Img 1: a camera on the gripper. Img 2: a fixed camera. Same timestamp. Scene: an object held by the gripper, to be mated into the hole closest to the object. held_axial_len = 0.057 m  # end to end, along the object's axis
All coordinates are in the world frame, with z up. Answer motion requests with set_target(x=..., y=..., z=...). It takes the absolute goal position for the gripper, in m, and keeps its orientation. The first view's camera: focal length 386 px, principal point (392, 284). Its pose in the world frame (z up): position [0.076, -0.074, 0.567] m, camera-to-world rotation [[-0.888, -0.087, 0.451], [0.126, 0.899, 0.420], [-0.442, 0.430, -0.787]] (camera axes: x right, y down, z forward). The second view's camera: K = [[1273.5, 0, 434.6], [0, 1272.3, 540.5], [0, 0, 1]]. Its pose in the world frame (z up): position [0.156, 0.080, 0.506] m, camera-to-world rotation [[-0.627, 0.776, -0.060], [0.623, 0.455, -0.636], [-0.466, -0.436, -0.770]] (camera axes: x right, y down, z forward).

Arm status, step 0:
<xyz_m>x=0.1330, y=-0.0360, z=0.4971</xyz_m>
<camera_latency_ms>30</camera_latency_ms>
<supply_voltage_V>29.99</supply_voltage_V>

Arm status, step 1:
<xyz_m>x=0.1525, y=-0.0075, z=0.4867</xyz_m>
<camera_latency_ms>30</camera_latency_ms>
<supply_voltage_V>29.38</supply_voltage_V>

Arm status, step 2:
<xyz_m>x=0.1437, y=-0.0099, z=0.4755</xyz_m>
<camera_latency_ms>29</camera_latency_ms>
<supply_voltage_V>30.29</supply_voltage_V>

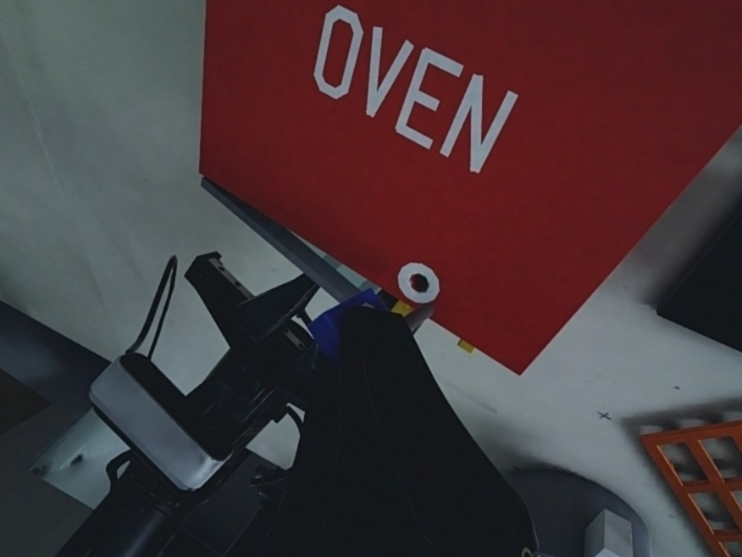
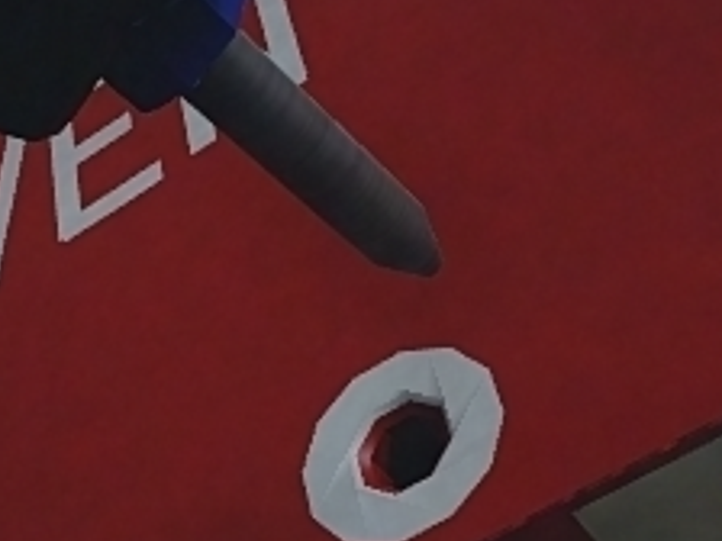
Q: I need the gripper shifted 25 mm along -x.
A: set_target(x=0.1187, y=-0.0099, z=0.4755)
